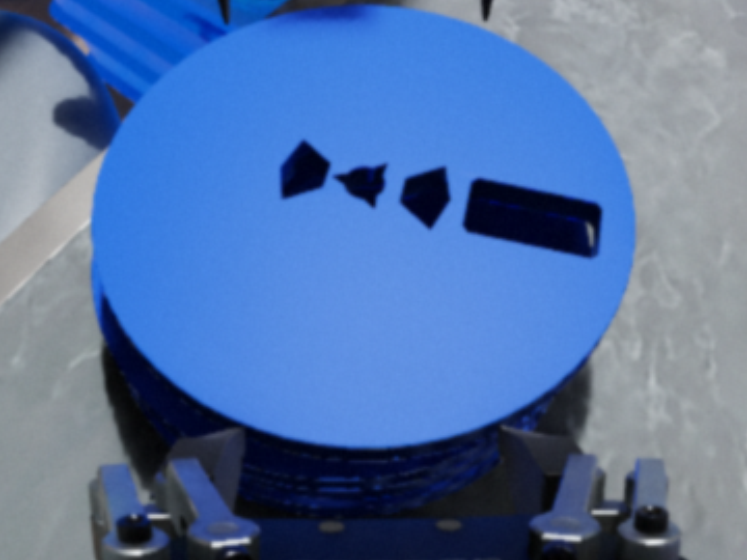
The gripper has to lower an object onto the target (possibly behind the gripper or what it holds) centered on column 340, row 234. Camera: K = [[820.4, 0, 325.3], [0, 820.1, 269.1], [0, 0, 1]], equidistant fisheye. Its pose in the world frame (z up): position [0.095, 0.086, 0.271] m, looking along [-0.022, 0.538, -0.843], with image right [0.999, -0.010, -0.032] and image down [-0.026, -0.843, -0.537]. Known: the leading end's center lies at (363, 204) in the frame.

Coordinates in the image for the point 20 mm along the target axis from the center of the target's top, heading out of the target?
(339, 199)

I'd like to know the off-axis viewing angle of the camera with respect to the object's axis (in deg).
37°

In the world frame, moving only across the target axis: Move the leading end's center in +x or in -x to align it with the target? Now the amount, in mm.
-x, 8.0 mm

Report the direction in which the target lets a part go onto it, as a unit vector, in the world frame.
[0.00, 0.00, -1.00]

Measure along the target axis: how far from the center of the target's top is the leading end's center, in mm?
17.1 mm

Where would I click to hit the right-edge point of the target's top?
(589, 232)

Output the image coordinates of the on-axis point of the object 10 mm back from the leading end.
(364, 185)

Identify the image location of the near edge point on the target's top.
(340, 481)

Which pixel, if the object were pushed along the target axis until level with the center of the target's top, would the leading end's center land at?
(363, 233)

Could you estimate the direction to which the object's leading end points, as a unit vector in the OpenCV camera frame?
[0.03, 0.53, 0.85]

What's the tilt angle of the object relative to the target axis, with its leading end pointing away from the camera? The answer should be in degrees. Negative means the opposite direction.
+1

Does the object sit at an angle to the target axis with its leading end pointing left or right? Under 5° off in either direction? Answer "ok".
ok

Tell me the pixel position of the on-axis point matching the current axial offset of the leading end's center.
(339, 204)

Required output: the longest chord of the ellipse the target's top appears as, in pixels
500 px

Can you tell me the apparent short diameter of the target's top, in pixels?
418 px

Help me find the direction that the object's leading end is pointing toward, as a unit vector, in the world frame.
[-0.01, 0.01, -1.00]

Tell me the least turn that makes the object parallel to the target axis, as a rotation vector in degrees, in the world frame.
[-1, 0, 0]

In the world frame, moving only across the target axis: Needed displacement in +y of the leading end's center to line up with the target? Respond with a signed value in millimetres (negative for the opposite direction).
0.0
